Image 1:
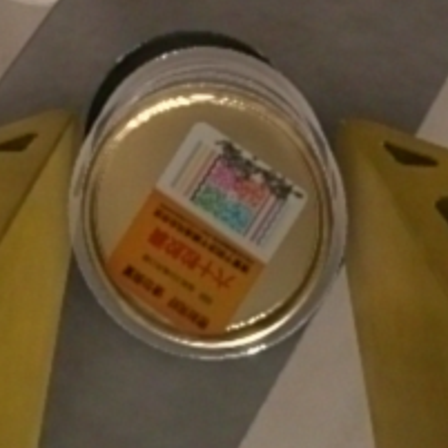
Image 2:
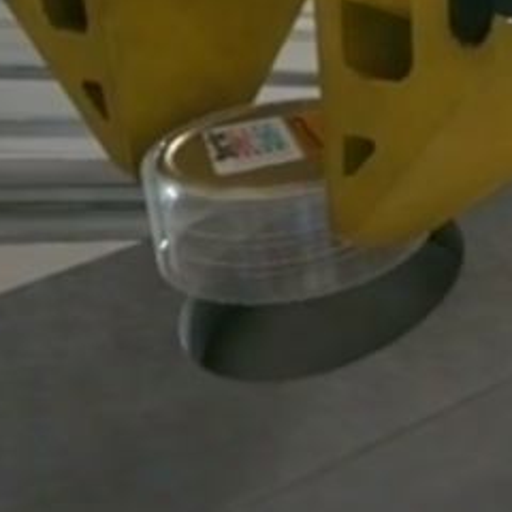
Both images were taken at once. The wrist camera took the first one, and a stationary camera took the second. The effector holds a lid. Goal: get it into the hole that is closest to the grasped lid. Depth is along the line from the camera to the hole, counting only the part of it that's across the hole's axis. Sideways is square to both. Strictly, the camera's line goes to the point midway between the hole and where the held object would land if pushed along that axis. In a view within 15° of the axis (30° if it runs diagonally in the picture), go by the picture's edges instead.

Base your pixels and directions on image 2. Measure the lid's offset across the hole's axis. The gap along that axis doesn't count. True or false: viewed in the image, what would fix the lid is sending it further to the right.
True
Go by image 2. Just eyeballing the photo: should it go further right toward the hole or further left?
It should go further right.
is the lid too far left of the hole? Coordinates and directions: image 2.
yes
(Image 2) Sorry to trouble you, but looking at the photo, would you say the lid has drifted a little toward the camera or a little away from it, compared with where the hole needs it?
away
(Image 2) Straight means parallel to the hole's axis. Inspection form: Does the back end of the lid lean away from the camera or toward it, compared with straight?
The back end leans 4° away from the camera.
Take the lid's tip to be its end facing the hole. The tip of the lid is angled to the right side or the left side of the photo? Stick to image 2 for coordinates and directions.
It is angled to the left side.
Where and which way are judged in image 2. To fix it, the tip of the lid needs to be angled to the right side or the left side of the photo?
It needs to be angled to the right side.
